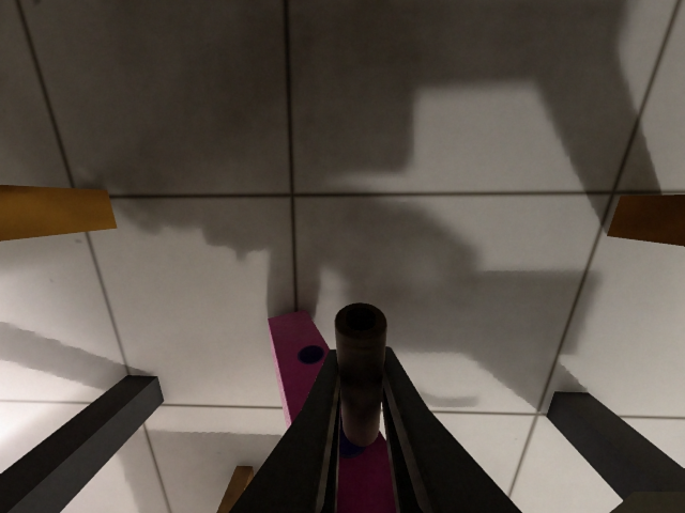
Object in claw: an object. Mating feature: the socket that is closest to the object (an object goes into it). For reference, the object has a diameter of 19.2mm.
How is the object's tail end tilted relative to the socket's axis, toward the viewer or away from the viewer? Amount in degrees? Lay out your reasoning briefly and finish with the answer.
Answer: Leading end at (360, 424)
50 mm back along its center line: (360, 363)
If it were straight, that would be at (361, 343)
The difference has a component of 17.6 px toward the viewer
At about 1.59 px/mm, that's 17.6 / 1.59 = 11.1 mm
Its tail end leans asin(11.1 / 50) = 13° that way, so its leading end points away from the viewer
Answer: toward, 13 degrees
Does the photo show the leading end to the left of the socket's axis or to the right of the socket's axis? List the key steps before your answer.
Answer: Leading end at (360, 424), socket at (347, 433)
Gap along the axis ≈ 8.1 mm
Pushed straight in, it lands at (360, 435)
Its miss has a component of 12.9 px to the right
Scale that way ≈ 1.85 px/mm
Offset = 12.9 / 1.85 = 7.0 mm
Answer: right
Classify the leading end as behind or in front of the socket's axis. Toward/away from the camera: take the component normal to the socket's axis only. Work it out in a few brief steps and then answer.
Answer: Leading end at (360, 424), socket at (347, 433)
Gap along the axis ≈ 8.1 mm
Pushed straight in, it lands at (360, 435)
Its miss has a component of 1.8 px toward the viewer
Scale that way ≈ 2.0 px/mm
Offset = 1.8 / 2.0 = 0.9 mm
Answer: in front
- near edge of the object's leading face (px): (361, 447)
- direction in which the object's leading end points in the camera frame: [0.04, 0.89, 0.46]
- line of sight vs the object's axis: 23 degrees
